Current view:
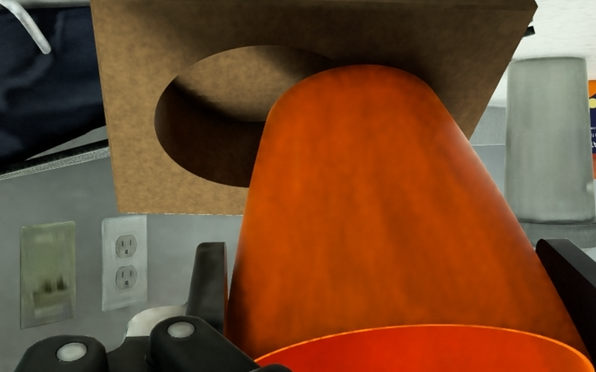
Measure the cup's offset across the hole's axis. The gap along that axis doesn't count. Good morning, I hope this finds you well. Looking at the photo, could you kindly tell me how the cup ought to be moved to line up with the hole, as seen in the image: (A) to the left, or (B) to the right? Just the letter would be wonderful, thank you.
A
